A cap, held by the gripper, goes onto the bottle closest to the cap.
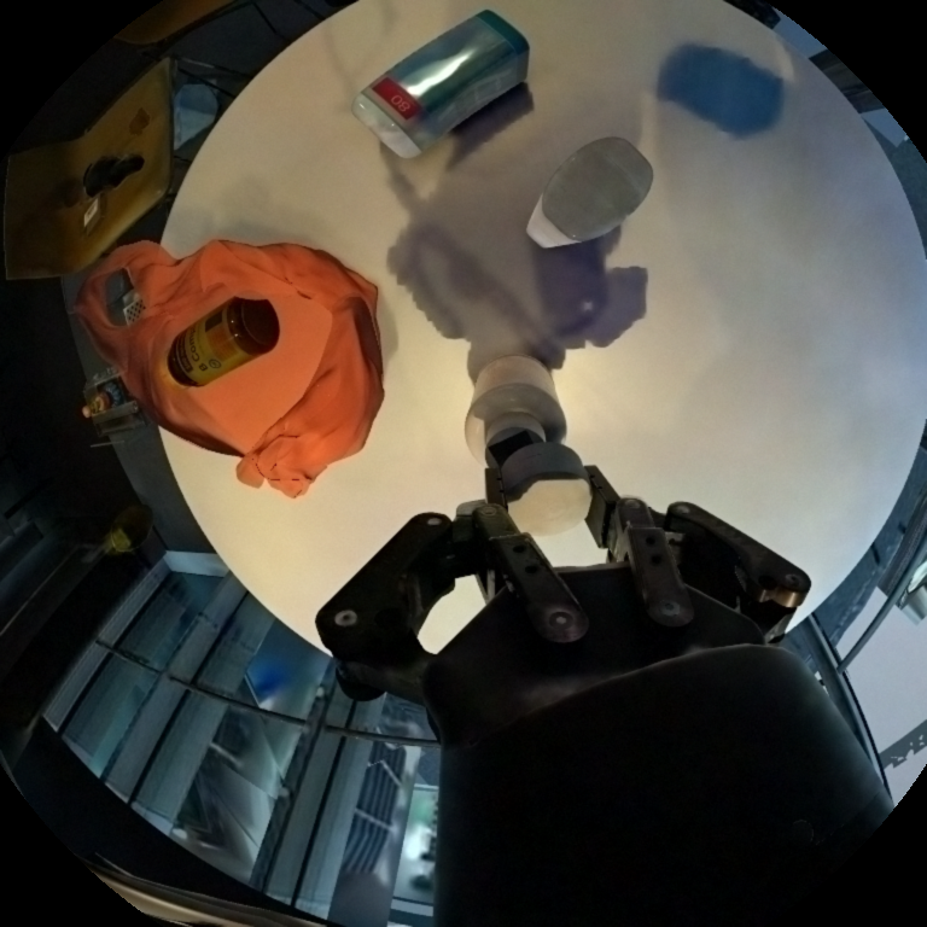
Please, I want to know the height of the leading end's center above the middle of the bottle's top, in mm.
19.0 mm
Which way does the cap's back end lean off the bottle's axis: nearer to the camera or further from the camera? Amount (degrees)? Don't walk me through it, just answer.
further, 10 deg
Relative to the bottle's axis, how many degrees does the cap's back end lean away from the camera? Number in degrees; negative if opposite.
10
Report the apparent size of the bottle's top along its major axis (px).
64 px
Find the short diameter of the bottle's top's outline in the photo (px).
55 px
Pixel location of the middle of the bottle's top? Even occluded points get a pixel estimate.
(516, 455)
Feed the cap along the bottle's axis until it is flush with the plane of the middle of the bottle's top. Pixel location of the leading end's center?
(539, 455)
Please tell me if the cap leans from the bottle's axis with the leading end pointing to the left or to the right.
left
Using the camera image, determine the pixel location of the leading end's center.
(541, 476)
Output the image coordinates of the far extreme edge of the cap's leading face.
(542, 505)
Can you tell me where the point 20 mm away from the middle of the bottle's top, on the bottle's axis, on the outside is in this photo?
(516, 477)
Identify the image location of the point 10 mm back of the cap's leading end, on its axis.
(545, 491)
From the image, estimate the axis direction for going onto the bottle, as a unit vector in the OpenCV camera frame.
[0.11, -0.51, 0.85]
